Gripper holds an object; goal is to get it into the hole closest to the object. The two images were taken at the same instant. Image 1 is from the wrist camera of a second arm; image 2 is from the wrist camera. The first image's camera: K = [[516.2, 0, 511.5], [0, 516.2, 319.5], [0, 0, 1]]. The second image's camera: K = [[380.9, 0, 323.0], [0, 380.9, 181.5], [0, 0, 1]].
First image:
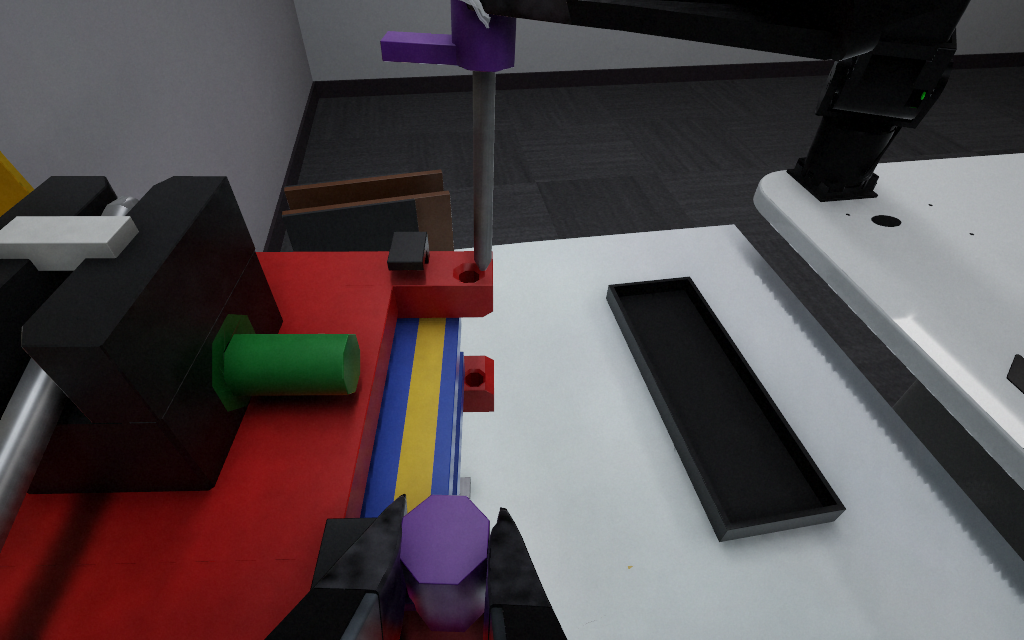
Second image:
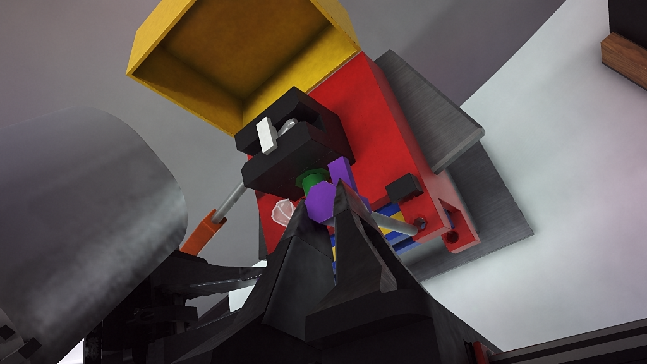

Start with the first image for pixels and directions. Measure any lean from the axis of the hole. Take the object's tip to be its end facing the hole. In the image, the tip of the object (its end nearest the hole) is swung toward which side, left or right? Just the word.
left
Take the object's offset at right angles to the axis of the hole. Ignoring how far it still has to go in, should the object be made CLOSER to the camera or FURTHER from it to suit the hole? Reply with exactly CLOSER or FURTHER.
FURTHER
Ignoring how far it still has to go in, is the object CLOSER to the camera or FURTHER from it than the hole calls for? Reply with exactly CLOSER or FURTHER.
CLOSER
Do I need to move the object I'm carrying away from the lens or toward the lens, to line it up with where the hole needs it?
I need to move it away from the lens.
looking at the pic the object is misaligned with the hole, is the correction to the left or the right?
to the left
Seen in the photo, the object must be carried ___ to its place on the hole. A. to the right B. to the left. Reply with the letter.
B
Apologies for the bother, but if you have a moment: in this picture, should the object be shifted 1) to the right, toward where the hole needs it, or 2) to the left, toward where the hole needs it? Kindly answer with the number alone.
2
